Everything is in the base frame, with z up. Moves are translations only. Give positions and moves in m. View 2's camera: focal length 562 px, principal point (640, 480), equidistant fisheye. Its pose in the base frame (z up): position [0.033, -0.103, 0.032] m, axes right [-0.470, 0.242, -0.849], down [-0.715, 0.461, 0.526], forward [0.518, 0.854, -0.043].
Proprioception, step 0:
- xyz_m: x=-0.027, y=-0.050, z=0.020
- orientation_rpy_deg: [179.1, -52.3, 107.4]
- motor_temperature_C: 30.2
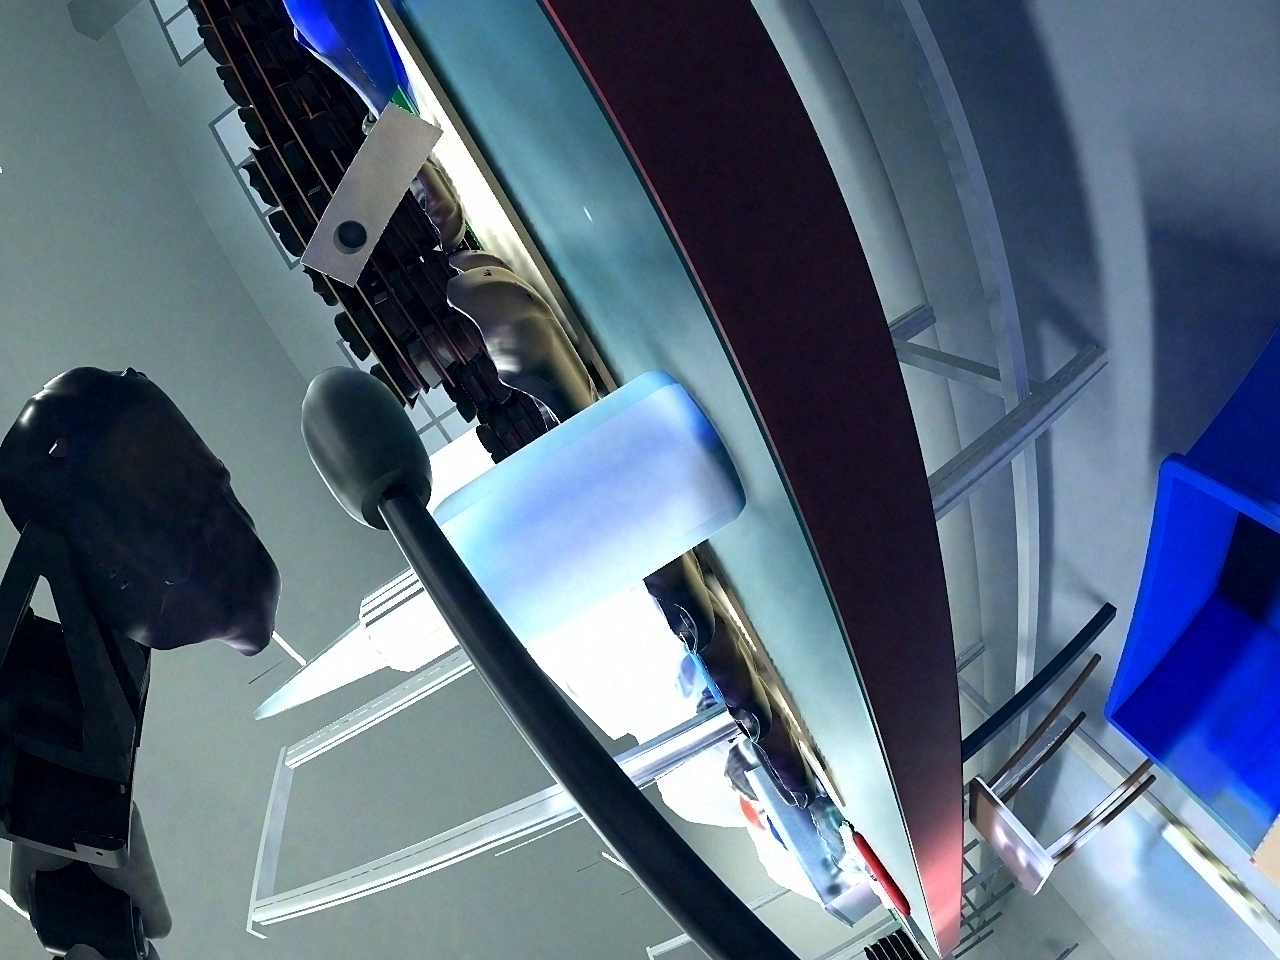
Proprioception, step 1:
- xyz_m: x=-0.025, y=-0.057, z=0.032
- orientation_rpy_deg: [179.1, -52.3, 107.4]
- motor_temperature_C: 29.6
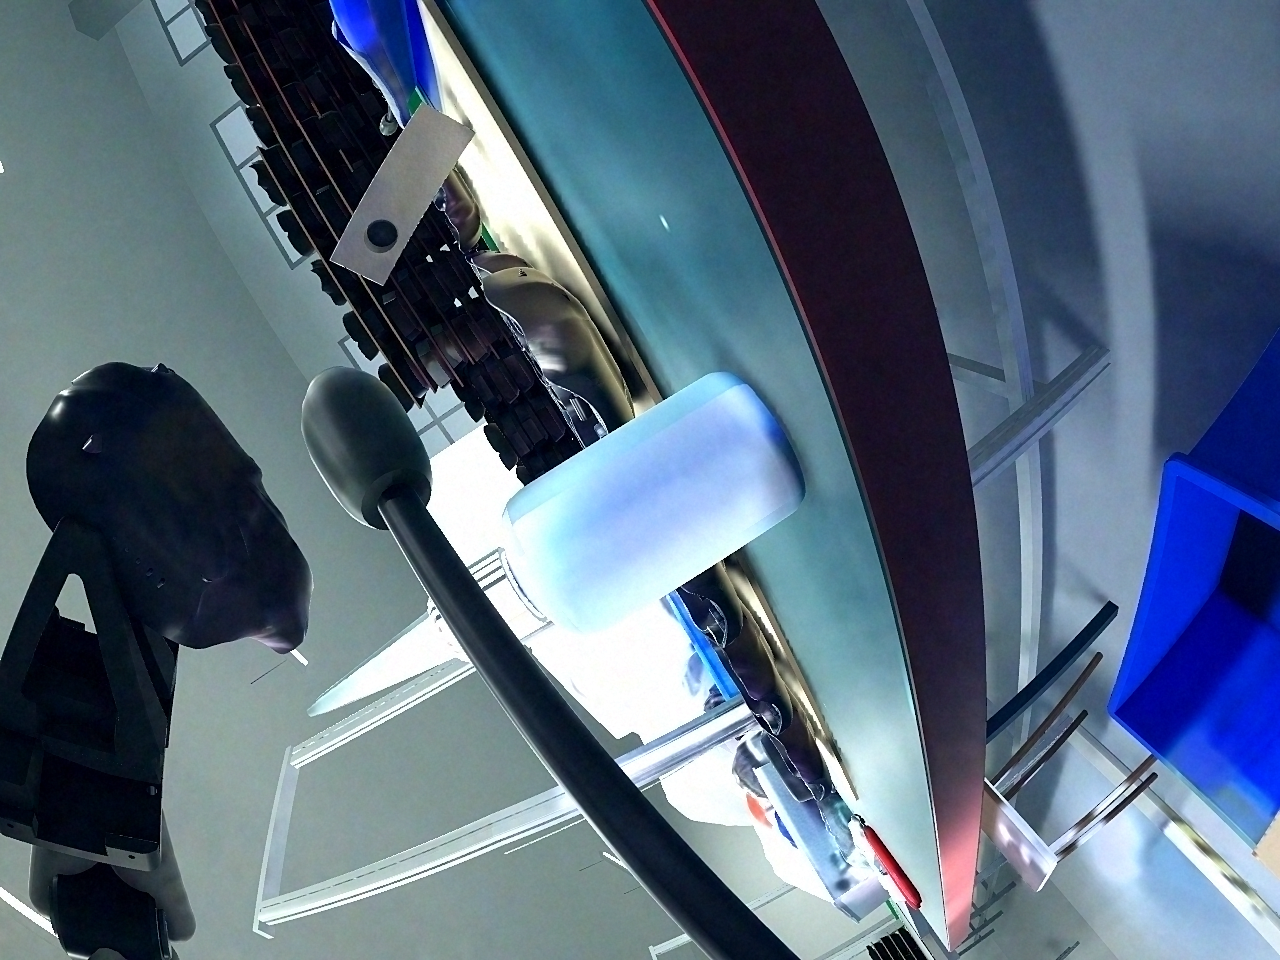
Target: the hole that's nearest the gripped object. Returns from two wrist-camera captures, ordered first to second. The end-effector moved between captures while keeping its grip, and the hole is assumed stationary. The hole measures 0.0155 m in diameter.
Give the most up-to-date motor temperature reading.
29.6 C
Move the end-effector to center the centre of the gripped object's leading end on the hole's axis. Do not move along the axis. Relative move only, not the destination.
x=0.000, y=0.000, z=0.003
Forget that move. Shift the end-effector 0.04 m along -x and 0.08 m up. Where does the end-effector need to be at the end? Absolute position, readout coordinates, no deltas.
x=-0.065, y=-0.057, z=0.112
